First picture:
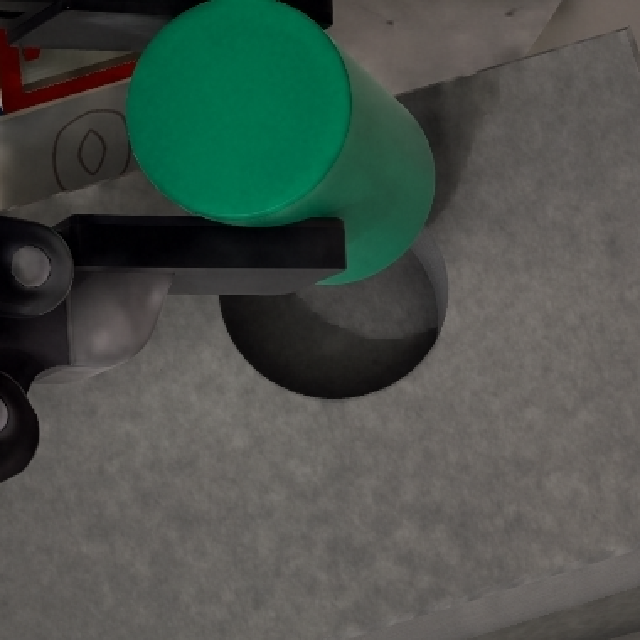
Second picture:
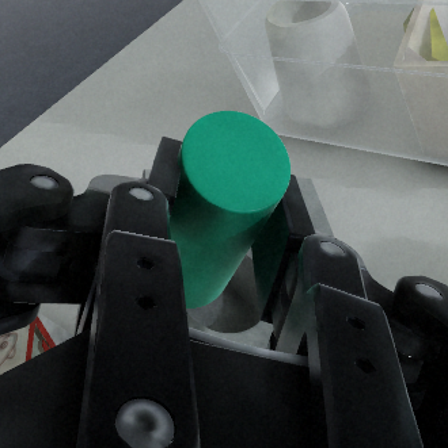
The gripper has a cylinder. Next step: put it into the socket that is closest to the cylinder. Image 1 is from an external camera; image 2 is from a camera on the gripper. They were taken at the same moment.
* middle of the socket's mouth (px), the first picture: (333, 289)
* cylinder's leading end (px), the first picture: (332, 182)
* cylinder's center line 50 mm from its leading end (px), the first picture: (248, 122)
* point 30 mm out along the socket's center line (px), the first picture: (346, 239)
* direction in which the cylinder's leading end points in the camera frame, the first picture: [0.20, 0.11, 0.97]
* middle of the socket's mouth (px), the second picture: (223, 285)
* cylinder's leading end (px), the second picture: (187, 260)
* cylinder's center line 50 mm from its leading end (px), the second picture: (227, 181)
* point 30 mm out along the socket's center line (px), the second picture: (244, 220)
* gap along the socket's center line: 7.4 mm
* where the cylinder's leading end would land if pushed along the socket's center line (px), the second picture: (183, 276)
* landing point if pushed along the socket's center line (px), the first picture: (329, 195)
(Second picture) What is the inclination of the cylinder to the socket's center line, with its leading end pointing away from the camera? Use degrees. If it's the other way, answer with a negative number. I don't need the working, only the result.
15
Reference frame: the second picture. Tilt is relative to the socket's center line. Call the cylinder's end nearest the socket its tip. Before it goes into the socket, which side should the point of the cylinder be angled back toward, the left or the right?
It should be angled back toward the right.
